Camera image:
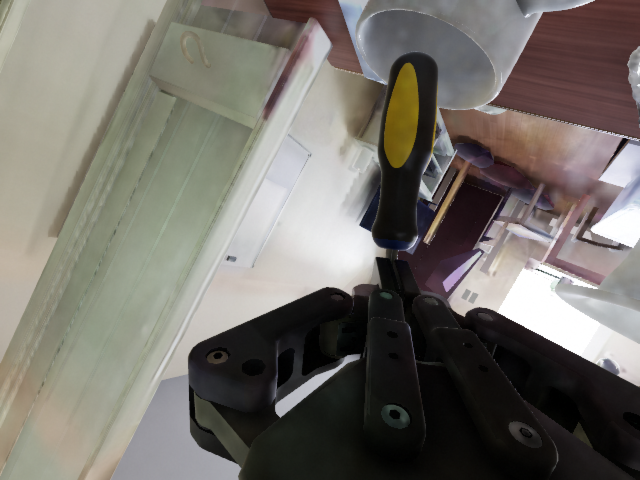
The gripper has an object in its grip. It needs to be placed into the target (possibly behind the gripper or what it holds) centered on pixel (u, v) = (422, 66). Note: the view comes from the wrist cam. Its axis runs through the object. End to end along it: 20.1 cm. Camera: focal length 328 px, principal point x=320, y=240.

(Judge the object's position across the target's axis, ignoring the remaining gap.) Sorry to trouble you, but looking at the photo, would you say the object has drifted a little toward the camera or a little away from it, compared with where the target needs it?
toward

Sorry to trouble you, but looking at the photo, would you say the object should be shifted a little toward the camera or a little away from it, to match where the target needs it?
away

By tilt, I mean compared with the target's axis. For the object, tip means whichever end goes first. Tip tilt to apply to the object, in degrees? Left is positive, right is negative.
-21°

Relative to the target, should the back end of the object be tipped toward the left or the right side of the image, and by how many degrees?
Toward the left side, 21 degrees

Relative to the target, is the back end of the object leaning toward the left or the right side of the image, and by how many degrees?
Toward the right side, 21 degrees

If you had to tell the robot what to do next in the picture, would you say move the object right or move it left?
I'd say move it right.

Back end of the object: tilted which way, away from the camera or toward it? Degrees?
Toward the camera, 5°

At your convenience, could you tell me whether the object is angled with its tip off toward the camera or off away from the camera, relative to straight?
Away

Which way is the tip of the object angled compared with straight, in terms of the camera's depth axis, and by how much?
Away from the camera, 5°
